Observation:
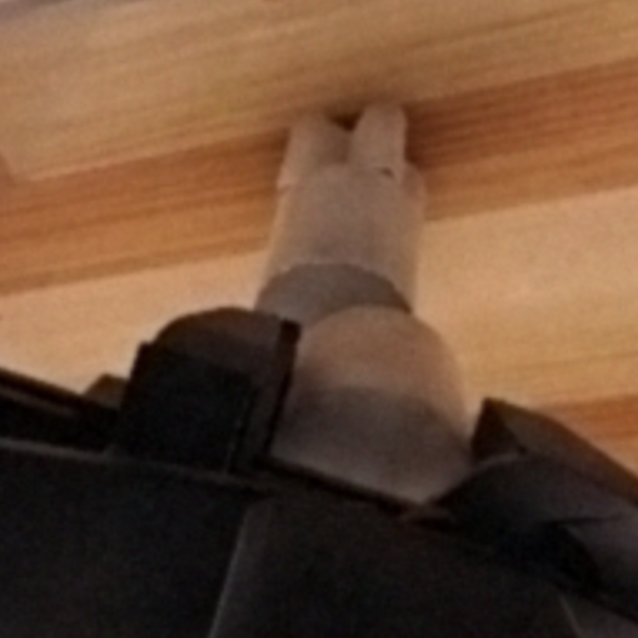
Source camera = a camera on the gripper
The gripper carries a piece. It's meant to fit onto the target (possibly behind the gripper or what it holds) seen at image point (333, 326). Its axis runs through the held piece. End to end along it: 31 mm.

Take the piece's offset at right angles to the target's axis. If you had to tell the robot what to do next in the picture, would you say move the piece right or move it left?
I'd say move it left.

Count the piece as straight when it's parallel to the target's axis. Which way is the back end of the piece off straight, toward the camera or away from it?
Toward the camera, by 19°.

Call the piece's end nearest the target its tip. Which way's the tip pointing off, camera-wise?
Away from the camera.

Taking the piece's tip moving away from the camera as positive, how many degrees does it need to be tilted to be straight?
-19°
